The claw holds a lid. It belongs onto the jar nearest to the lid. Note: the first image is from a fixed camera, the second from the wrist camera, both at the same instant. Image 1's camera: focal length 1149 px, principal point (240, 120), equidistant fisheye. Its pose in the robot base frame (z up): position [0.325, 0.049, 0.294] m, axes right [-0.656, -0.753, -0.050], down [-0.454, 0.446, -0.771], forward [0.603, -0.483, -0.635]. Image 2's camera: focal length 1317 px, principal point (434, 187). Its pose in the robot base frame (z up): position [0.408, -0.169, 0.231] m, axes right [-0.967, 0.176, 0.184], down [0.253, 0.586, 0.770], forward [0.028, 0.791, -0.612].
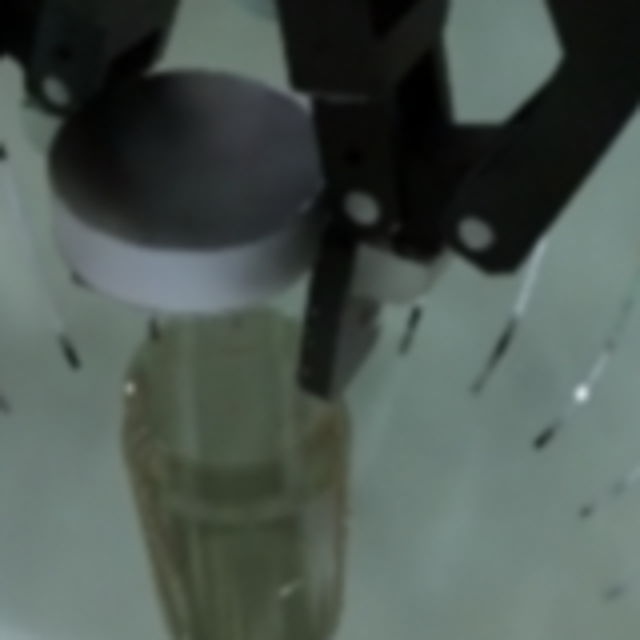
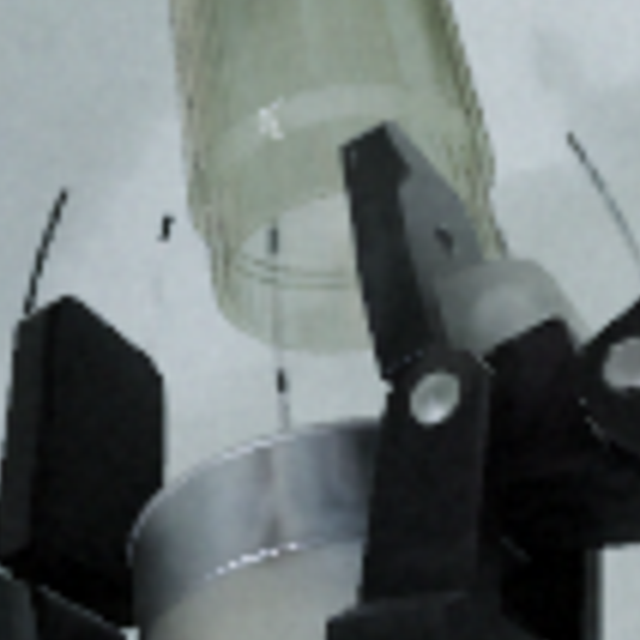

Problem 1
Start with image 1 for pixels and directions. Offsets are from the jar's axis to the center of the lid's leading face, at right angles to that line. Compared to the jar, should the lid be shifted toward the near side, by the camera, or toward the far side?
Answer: Toward the near side, 8.1 mm.
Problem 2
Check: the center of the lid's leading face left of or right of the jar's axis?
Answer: Left
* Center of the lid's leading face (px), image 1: (191, 216)
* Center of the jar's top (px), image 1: (231, 382)
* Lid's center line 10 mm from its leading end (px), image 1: (190, 169)
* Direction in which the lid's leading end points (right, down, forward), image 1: [-0.01, 0.79, 0.62]
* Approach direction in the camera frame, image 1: [0.05, 0.77, 0.63]
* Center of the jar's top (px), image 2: (359, 275)
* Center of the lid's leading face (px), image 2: (326, 524)
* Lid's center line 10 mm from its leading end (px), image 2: (339, 605)
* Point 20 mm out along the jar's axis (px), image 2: (384, 406)
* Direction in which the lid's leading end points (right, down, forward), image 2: [-0.20, -0.72, 0.66]
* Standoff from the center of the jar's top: 33.9 mm
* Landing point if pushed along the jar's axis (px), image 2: (292, 286)
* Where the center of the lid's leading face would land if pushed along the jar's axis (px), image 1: (206, 349)
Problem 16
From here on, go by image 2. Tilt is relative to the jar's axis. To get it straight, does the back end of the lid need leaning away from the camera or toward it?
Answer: Away from the camera
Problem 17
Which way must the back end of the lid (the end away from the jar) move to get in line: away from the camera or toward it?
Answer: Away from the camera
